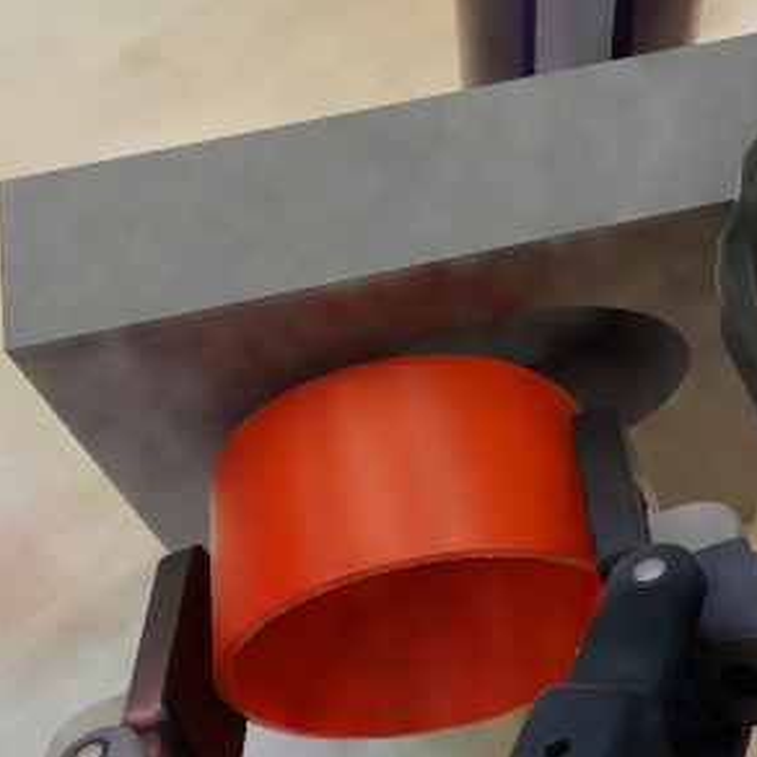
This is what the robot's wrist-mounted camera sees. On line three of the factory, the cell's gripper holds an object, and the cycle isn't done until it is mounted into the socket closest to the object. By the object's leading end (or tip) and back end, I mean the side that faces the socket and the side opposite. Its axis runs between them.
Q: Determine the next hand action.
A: Swing the object's back end 9 degrees away from the camera, pivoting on its leading end. Move the object 18.4 mm right and 1.2 mm away from the camera. Then slide it straight in.
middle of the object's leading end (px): (402, 459)
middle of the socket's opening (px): (506, 403)
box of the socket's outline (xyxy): [318, 307, 689, 482]
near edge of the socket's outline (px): (495, 316)
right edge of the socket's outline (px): (690, 362)
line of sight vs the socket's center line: 66 degrees
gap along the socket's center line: 6.0 mm
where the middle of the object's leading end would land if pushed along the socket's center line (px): (395, 425)
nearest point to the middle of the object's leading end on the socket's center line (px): (514, 436)
